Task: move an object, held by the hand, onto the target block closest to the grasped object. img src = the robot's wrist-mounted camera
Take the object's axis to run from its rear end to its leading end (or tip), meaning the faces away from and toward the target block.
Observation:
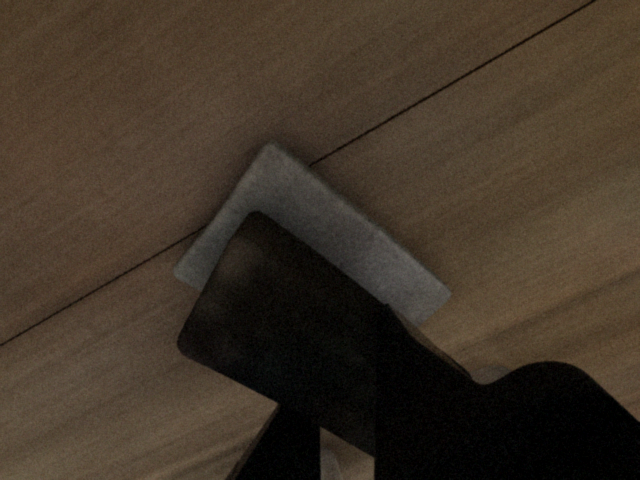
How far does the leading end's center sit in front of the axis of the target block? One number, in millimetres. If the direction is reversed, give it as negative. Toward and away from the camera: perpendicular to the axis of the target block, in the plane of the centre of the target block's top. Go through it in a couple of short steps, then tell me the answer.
Leading end at [345, 337], target block at [325, 287]
Gap along the axis ≈ 13.8 mm
Pushed straight on, it lands at [340, 316]
Its miss has a component of 31.6 px away from the viewer
Scale that way ≈ 1.66 px/mm
Offset = 31.6 / 1.66 = 19.0 mm
Final answer: -19.0
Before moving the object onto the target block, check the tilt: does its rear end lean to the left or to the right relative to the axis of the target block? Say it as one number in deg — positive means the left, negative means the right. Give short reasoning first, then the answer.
Leading end at [345, 337]
20 mm back along its center line: [350, 376]
If it were straight, that would be at [355, 377]
The difference has a component of 4.8 px to the left
At about 2.62 px/mm, that's 4.8 / 2.62 = 1.8 mm
Its rear end leans asin(1.8 / 20) = 5° that way, so its leading end points to the right
Final answer: 5
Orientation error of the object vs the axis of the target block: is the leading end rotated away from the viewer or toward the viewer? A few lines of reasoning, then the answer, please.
If it were straight, the object would be seen about 47° from end-on
It's seen about 44° from end-on
Its rear end leans 47 - 44 = 3° toward the viewer, so its leading end points away from the viewer
Final answer: away
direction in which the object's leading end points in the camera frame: [0.00, -0.41, 0.91]
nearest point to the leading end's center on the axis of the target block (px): [329, 307]
